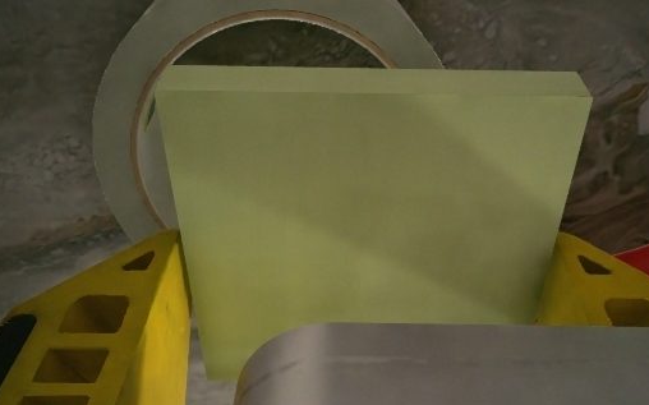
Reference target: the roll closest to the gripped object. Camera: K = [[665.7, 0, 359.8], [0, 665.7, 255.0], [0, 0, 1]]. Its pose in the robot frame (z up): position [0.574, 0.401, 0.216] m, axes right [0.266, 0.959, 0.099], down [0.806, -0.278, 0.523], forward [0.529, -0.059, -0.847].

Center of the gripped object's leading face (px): (367, 229)
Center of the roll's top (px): (282, 162)
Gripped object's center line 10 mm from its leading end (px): (368, 258)
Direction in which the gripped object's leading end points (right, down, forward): [-0.01, -0.63, 0.77]
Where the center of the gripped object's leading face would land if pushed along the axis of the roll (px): (351, 155)
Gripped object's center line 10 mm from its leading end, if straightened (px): (372, 252)
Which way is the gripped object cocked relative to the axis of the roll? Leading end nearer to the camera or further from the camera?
Nearer
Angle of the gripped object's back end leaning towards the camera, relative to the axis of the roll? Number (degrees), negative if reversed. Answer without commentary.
-7
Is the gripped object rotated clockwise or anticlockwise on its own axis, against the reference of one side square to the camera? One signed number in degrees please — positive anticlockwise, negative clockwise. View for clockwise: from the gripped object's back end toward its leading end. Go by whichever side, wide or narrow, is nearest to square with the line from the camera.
-3
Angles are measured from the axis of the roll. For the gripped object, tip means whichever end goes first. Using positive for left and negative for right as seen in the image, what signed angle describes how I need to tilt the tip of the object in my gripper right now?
6°
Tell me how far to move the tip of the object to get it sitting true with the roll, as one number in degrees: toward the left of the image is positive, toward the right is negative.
6°
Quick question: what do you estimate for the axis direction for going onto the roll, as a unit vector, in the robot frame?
[0.00, 0.00, -1.00]
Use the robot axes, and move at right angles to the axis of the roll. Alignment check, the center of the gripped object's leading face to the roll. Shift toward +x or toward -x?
-x
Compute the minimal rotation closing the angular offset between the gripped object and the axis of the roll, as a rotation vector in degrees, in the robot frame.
[-7, -6, 0]
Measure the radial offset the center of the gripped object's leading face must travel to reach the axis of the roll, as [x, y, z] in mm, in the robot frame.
[-3.8, -18.3, 0.0]
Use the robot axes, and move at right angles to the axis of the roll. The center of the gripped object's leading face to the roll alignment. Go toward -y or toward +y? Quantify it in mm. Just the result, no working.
-y, 18 mm
